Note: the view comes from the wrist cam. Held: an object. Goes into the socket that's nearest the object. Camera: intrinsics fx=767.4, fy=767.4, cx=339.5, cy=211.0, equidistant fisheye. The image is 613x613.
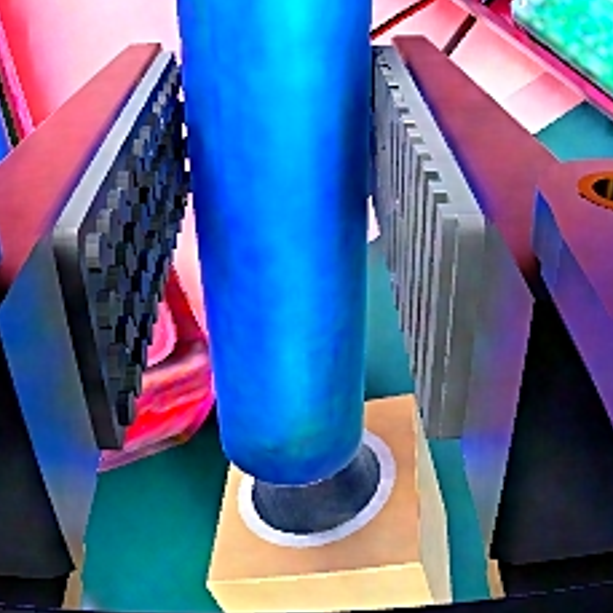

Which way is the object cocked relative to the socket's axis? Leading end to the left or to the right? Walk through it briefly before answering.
Leading end at [292, 440]
50 mm back along its center line: [280, 182]
If it were straight, that would be at [193, 192]
The difference has a component of 83.7 px to the right
At about 7.18 px/mm, that's 83.7 / 7.18 = 11.7 mm
Its tail end leans asin(11.7 / 50) = 14° that way, so its leading end points to the left
Answer: left
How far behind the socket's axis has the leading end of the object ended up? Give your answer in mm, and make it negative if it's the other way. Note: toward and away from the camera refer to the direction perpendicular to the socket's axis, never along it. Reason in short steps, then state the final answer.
Leading end at [292, 440], socket at [315, 481]
Gap along the axis ≈ 15.8 mm
Pushed straight in, it lands at [316, 496]
Its miss has a component of 14.4 px toward the viewer
Scale that way ≈ 3.79 px/mm
Offset = 14.4 / 3.79 = 3.8 mm
Answer: -3.8
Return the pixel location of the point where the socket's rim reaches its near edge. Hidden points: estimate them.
[335, 528]
